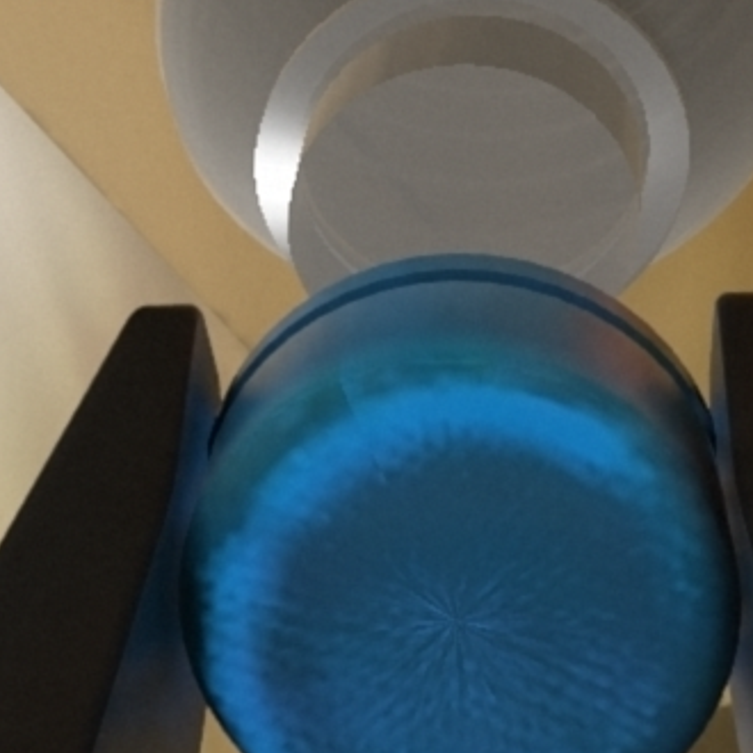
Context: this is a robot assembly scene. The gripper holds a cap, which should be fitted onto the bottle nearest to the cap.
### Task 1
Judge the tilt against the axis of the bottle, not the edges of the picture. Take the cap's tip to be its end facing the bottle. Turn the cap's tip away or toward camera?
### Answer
toward
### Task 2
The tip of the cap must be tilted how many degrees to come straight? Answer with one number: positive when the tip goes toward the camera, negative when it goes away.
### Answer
+9°
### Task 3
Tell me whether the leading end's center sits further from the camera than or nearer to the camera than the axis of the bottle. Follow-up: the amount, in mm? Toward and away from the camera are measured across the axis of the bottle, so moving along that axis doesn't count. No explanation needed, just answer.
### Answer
further, 1.9 mm
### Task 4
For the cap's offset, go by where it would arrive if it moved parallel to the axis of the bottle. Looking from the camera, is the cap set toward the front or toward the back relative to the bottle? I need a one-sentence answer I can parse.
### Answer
It is set toward the back.
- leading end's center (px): (462, 500)
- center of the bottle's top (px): (462, 226)
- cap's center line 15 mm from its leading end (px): (458, 612)
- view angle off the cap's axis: 24°
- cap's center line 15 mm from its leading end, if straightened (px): (460, 649)
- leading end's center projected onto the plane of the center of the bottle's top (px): (464, 249)
